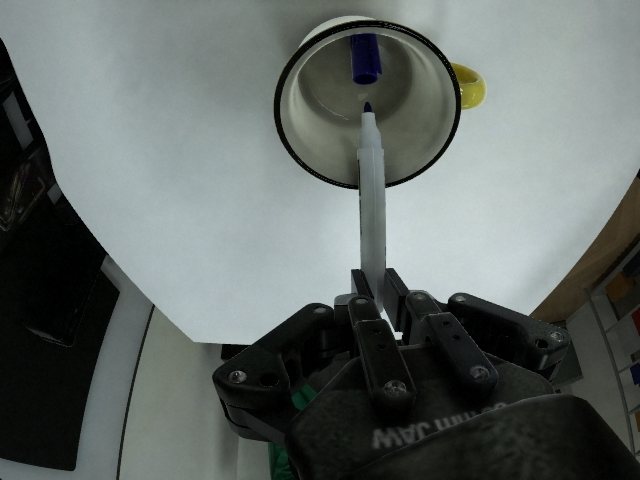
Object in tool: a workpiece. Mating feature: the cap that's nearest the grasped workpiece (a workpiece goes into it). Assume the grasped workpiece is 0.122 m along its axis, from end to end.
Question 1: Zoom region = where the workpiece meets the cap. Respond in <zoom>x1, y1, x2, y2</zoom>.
<zoom>300, 30, 410, 140</zoom>
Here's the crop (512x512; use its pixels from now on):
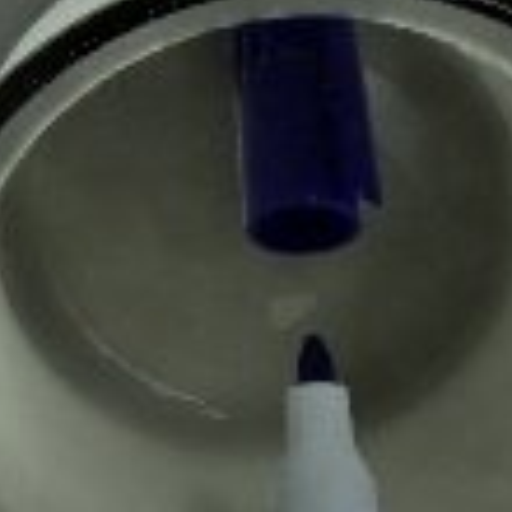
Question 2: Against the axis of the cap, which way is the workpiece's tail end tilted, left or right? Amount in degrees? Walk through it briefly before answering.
Leading end at (313, 334)
20 mm back along its center line: (323, 489)
If it were straight, that would be at (324, 484)
The difference has a component of 1.5 px left
At about 8.36 px/mm, that's 1.5 / 8.36 = 0.2 mm
Its tail end leans asin(0.2 / 20) = 1° that way, so its leading end points right
Final answer: 1° left
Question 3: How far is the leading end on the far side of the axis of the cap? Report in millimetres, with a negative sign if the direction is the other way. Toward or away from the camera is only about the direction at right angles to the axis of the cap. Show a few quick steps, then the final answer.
Leading end at (313, 334), cap at (303, 229)
Gap along the axis ≈ 19.7 mm
Pushed straight in, it lands at (301, 200)
Its miss has a component of 28.9 px toward the camera
Scale that way ≈ 3.72 px/mm
Offset = 28.9 / 3.72 = 7.8 mm
Final answer: -7.8
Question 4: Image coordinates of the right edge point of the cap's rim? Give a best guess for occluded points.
(353, 227)
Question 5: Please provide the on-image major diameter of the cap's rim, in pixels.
100
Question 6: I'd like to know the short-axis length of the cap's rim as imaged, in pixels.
47
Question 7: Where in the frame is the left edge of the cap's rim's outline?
(253, 232)
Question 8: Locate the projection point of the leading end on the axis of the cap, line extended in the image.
(315, 359)
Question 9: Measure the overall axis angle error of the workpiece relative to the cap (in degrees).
7
